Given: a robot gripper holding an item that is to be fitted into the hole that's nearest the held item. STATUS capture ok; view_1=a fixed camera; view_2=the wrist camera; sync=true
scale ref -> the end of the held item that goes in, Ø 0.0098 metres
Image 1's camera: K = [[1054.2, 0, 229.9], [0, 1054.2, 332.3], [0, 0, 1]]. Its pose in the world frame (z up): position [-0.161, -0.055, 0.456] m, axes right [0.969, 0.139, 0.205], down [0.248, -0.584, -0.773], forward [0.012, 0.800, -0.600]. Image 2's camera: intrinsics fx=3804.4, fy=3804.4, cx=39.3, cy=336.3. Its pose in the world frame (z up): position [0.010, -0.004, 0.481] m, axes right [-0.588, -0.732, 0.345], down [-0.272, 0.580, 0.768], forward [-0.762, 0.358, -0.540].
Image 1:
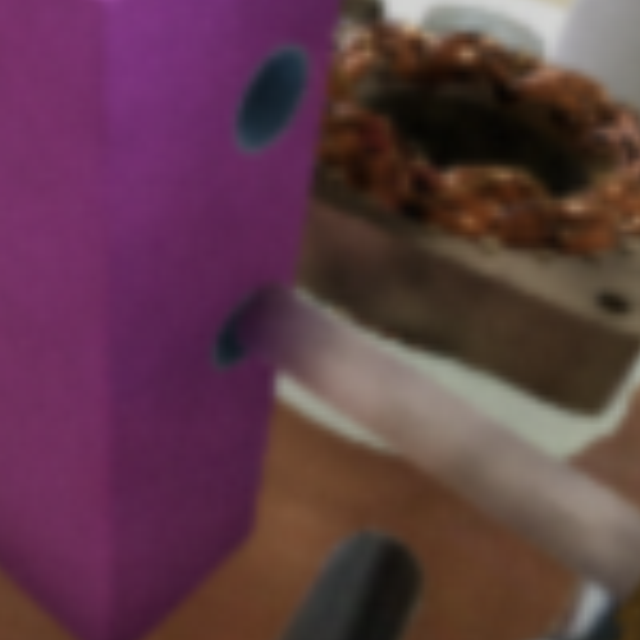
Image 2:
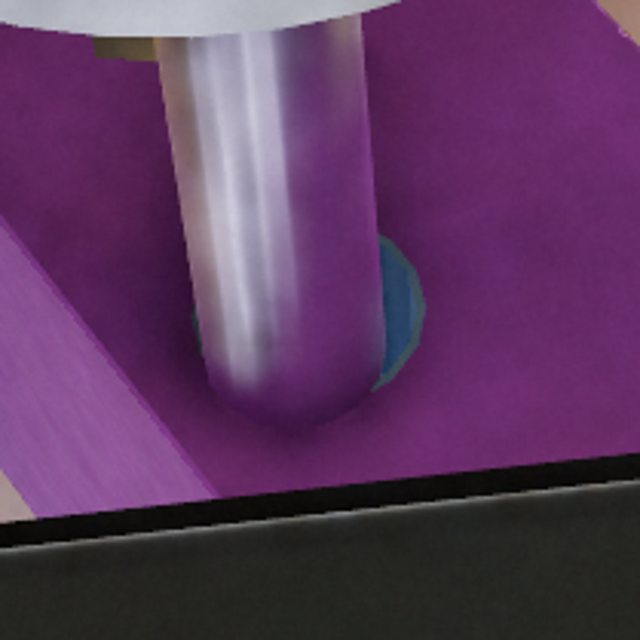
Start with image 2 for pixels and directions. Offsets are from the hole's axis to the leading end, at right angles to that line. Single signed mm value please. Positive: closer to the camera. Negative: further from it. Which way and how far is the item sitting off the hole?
2.8
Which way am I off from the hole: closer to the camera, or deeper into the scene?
Closer to the camera.
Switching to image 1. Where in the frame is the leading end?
(258, 312)
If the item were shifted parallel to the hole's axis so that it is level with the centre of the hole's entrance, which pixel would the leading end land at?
(255, 310)
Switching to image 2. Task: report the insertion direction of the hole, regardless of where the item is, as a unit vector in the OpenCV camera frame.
[0.12, 0.54, 0.84]
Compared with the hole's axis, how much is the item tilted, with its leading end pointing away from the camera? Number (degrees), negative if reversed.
0
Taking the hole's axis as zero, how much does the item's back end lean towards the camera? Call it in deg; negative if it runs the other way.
0
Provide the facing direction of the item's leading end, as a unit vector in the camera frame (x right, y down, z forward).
[0.12, 0.53, 0.84]
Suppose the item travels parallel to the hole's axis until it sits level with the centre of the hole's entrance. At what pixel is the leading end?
(295, 355)
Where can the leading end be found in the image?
(294, 351)
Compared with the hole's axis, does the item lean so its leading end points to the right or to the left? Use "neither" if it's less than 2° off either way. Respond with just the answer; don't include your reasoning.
neither
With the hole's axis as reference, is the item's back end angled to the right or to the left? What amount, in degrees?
0°
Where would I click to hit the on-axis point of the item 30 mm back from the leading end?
(256, 22)
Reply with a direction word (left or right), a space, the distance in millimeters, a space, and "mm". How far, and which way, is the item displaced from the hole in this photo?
left 1.0 mm
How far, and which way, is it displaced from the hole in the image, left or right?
1.0 mm left
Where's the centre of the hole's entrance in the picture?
(308, 311)
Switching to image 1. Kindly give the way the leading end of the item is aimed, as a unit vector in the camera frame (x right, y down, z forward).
[-0.76, -0.51, 0.41]
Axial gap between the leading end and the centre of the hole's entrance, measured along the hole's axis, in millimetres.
0.4 mm
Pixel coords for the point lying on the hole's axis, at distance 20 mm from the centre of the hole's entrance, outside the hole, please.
(363, 410)
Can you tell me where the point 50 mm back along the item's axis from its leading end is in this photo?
(593, 531)
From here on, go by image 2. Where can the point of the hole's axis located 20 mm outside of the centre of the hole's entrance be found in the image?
(286, 97)
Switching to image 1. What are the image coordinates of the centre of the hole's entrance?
(244, 329)
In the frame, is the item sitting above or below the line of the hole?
Above
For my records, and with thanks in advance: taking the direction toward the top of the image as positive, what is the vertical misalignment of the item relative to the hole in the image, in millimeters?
+2.9 mm
